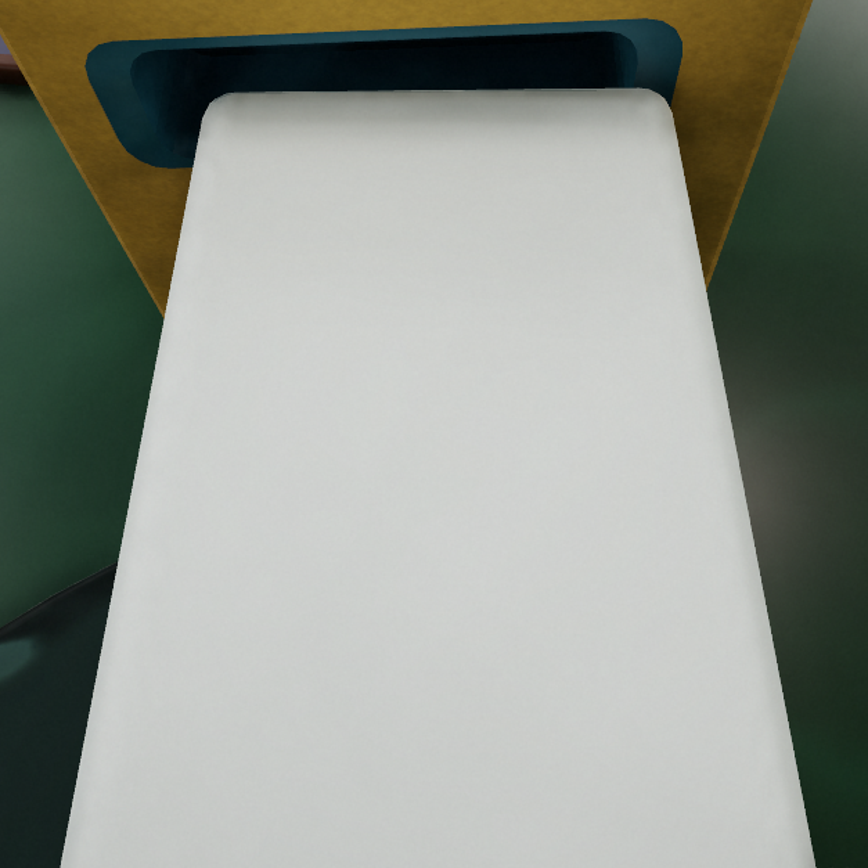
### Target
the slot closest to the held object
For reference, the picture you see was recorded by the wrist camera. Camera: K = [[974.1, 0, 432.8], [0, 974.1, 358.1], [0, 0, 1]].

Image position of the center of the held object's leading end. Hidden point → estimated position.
(437,124)
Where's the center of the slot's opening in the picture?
(385,100)
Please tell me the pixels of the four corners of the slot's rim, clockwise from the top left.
(118,51), (643,29), (623,143), (166,160)
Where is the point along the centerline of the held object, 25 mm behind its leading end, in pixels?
(437,248)
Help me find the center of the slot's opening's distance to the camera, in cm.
15.5 cm
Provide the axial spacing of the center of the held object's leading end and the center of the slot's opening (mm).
1 mm
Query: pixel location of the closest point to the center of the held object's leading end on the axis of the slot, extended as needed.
(385,107)
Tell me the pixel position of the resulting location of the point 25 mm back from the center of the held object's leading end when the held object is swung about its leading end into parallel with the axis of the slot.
(438,257)
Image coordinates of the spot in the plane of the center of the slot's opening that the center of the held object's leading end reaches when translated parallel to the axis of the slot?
(437,116)
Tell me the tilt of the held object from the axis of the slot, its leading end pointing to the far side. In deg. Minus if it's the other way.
5.1
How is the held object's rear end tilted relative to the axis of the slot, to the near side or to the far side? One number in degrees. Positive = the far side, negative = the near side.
-5.1
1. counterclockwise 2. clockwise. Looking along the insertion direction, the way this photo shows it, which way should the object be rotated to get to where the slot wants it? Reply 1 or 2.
1
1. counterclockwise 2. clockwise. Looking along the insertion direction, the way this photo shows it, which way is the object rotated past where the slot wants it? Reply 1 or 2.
2
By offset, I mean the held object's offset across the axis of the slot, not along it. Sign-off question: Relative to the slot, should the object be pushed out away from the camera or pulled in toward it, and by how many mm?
In toward the camera, 3 mm
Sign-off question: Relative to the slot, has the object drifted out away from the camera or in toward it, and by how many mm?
Out away from the camera, 3 mm
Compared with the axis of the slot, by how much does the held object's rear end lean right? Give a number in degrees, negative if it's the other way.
-0.5
